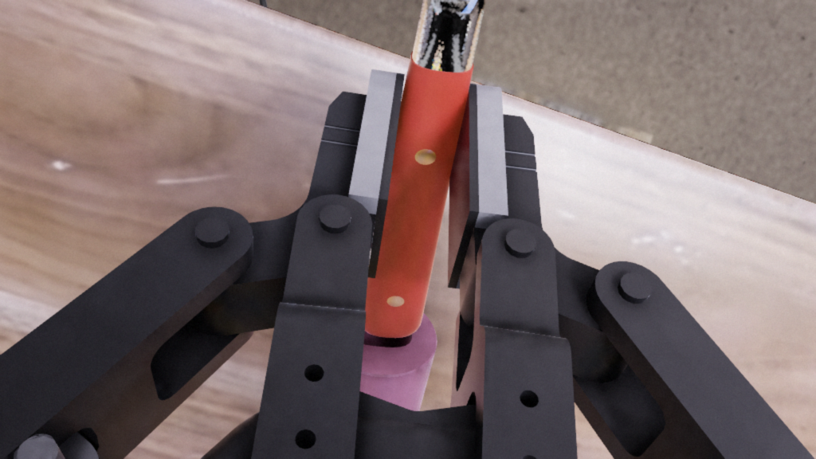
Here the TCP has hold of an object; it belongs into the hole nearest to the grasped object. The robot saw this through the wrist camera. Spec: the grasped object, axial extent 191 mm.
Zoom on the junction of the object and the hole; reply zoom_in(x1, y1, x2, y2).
zoom_in(290, 70, 610, 390)
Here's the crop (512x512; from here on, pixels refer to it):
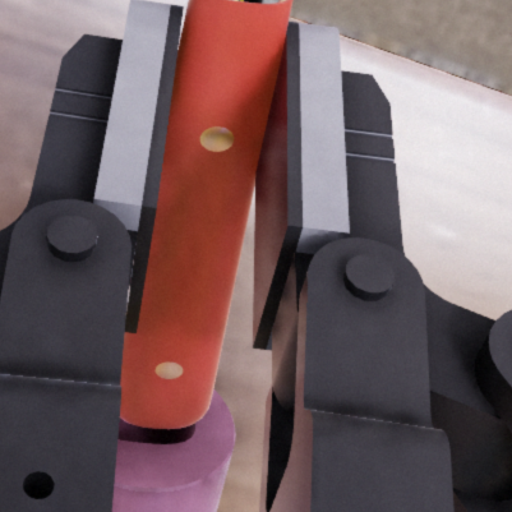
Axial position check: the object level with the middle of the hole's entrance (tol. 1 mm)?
No
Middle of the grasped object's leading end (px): (155, 414)
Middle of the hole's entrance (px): (142, 418)
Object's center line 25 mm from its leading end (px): (174, 321)
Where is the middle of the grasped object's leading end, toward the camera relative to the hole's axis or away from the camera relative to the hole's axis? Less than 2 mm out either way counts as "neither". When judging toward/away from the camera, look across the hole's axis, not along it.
Toward
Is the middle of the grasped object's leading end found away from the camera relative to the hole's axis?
No
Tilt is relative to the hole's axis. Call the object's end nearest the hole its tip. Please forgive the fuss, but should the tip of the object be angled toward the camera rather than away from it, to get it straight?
Yes
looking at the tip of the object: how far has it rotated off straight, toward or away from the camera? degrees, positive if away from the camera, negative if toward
+11°
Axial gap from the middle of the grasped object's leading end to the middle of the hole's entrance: 6.4 mm
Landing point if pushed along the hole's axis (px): (149, 441)
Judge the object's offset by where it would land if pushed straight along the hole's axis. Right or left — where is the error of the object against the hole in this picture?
Right
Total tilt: 11 degrees
